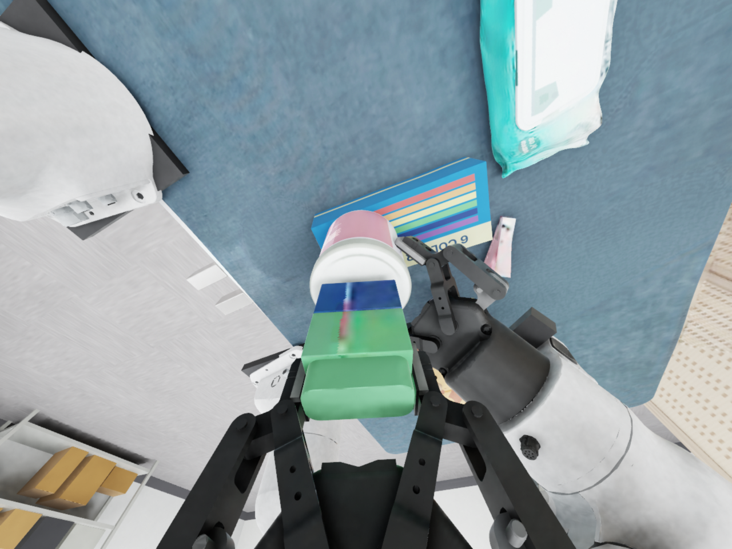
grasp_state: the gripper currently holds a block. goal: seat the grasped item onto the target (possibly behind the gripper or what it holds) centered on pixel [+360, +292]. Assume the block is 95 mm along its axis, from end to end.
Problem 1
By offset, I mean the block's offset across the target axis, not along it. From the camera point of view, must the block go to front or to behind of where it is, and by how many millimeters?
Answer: To front, 9.1 mm
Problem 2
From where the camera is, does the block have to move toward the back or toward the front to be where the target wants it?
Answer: front
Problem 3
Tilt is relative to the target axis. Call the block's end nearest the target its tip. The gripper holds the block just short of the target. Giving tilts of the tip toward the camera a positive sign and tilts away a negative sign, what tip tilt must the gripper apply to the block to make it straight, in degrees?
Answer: +3°
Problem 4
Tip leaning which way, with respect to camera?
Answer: Away from the camera.
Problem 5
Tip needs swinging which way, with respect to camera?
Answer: Toward the camera.
